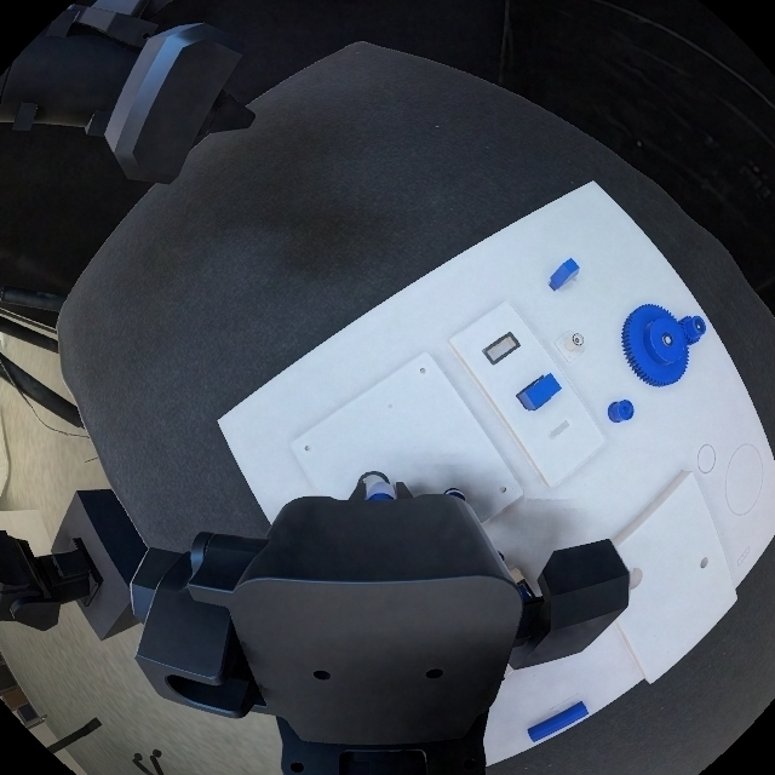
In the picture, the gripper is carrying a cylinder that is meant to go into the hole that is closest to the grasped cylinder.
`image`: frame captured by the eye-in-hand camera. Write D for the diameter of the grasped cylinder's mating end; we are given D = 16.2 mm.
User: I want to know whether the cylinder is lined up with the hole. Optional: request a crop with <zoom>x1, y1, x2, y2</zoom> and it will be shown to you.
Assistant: <zoom>310, 430, 440, 560</zoom>
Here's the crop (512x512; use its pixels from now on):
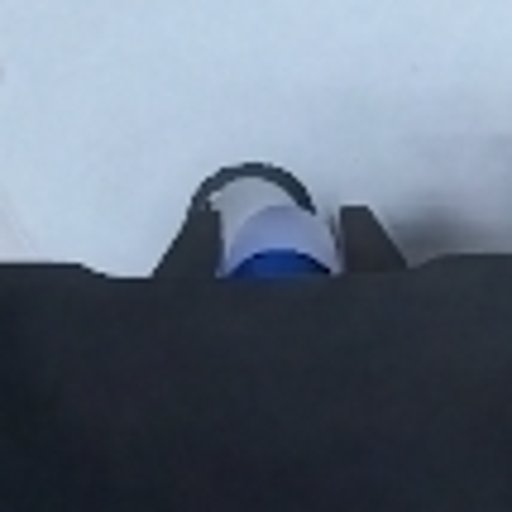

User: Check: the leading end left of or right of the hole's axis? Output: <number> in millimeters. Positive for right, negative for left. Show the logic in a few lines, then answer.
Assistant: Leading end at [283, 255], hole at [251, 231]
Gap along the axis ≈ 4.4 mm
Pushed straight in, it lands at [287, 251]
Its miss has a component of 36.7 px right
Scale that way ≈ 6.28 px/mm
Offset = 36.7 / 6.28 = 5.8 mm
Final answer: 5.8

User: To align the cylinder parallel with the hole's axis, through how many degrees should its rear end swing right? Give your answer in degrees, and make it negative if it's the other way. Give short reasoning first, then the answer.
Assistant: Leading end at [283, 255]
10 mm back along its center line: [282, 265]
If it were straight, that would be at [272, 264]
The difference has a component of 9.7 px right
At about 6.75 px/mm, that's 9.7 / 6.75 = 1.4 mm
Its rear end leans asin(1.4 / 10) = 8° that way, so its leading end points left
Final answer: -8

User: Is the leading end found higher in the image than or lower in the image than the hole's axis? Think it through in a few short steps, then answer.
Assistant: Leading end at [283, 255], hole at [251, 231]
Gap along the axis ≈ 4.4 mm
Pushed straight in, it lands at [287, 251]
Its miss has a component of 19.5 px down in the image
Scale that way ≈ 6.22 px/mm
Offset = 19.5 / 6.22 = 3.1 mm
Final answer: lower
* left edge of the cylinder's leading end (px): [230, 255]
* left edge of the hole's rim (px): [197, 230]
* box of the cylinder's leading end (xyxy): [231, 204, 335, 306]
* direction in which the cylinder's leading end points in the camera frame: [-0.01, 0.17, 0.99]
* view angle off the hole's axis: 12 deg
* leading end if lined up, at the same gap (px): [246, 235]
